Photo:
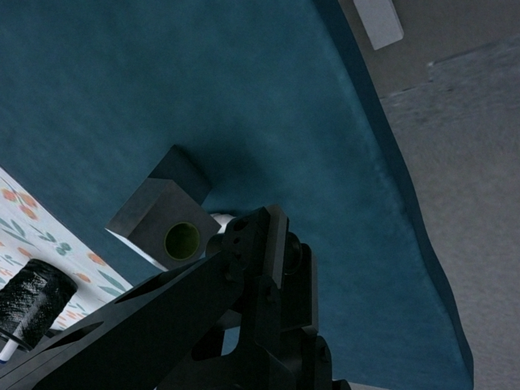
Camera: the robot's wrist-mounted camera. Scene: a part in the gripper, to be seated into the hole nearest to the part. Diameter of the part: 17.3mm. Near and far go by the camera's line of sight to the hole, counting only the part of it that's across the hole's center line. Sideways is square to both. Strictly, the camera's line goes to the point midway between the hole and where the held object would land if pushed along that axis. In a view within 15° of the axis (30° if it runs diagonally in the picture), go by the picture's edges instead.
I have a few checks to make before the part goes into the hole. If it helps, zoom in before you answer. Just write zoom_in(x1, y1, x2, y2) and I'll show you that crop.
zoom_in(80, 130, 310, 360)
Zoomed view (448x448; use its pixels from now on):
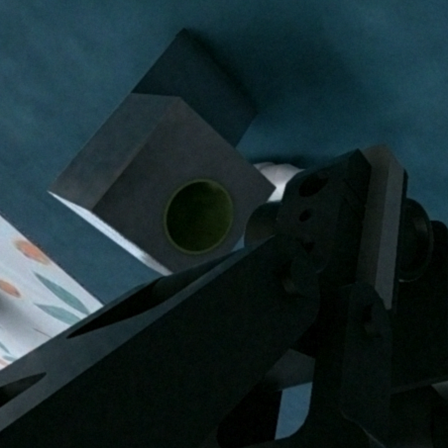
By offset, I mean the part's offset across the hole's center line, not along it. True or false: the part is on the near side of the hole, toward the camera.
True
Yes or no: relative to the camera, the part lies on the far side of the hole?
No
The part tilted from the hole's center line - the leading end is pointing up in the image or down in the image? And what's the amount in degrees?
13.2° down
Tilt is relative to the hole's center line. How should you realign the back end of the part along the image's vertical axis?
Tilt it down
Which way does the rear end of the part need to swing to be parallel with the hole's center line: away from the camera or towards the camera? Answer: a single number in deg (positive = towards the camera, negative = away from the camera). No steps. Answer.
5.8
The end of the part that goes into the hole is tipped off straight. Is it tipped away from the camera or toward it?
toward
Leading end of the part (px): x=272, y=239
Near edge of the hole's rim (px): x=169, y=205
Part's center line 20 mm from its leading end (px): x=336, y=239
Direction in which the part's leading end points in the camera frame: [-0.75, 0.11, 0.66]
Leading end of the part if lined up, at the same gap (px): x=277, y=245
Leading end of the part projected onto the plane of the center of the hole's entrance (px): x=194, y=212
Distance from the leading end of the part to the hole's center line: 2 mm
